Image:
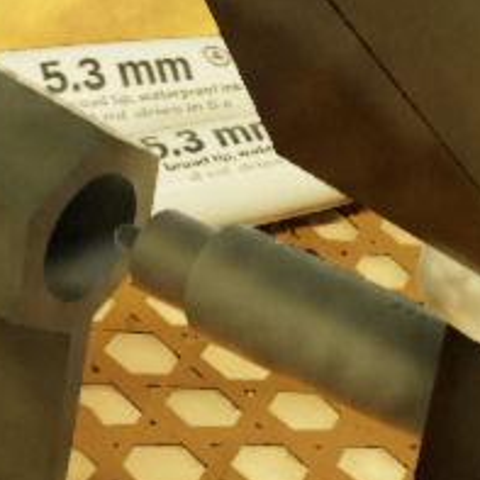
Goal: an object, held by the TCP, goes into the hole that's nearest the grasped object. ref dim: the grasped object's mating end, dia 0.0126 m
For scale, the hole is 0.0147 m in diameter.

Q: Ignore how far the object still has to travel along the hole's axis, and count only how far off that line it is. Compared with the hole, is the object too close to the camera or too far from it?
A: Too close
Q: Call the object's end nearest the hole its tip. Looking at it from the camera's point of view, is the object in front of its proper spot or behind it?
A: front
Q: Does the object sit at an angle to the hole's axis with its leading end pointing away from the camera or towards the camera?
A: Away
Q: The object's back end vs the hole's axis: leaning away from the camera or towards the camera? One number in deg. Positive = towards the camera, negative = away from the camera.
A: 9
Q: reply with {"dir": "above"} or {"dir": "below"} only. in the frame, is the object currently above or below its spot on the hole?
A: {"dir": "above"}
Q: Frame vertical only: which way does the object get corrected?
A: Toward the bottom
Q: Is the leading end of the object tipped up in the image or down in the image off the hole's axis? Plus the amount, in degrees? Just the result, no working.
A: 3 deg down
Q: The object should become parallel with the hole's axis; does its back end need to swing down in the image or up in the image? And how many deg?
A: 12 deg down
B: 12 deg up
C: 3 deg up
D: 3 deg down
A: D
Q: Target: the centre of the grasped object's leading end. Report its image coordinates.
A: (118,232)
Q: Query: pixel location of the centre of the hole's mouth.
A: (91,238)
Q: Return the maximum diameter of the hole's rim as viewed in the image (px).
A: 142
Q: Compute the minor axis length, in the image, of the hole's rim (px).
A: 73
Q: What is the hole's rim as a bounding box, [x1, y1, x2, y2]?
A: [43, 172, 136, 302]
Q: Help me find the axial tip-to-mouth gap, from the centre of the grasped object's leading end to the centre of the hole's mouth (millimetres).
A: 3
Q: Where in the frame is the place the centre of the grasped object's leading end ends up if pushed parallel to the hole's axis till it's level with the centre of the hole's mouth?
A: (93,218)
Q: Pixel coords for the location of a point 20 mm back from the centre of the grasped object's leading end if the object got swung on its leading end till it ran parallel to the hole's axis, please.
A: (286,328)
